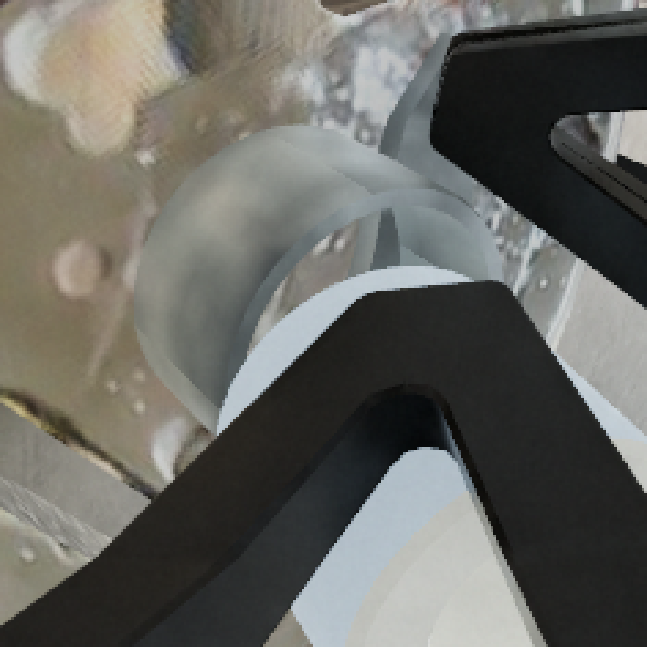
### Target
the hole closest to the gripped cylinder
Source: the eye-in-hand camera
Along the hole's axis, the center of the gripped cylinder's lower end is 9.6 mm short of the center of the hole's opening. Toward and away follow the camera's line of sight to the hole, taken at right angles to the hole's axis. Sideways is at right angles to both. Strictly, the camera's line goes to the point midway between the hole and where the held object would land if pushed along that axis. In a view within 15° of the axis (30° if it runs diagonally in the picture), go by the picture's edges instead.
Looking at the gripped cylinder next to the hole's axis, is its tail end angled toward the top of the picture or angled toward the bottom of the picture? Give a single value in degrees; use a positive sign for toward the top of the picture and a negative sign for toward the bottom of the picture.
-8.5

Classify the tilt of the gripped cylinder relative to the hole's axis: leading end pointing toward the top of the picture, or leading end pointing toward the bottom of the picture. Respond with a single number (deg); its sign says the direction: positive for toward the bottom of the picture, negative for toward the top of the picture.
-8.5

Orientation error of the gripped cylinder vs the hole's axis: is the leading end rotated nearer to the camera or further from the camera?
further

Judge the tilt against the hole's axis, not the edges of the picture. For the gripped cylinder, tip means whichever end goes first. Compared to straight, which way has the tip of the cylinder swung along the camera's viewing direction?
Away from the camera

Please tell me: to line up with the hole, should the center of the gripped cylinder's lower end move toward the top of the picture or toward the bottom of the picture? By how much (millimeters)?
5.4 mm up

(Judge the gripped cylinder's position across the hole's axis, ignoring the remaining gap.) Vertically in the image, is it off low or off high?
Low

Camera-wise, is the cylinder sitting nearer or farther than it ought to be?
nearer

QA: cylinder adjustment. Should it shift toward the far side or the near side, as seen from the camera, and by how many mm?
Far side, 5.9 mm
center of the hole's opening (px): (375, 349)
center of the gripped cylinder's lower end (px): (367, 407)
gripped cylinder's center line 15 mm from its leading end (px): (436, 493)
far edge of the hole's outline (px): (448, 409)
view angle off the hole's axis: 47.3°
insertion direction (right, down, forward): [-0.62, -0.40, 0.68]
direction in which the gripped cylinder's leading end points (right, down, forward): [-0.47, -0.46, 0.76]
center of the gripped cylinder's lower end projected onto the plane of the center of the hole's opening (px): (317, 365)
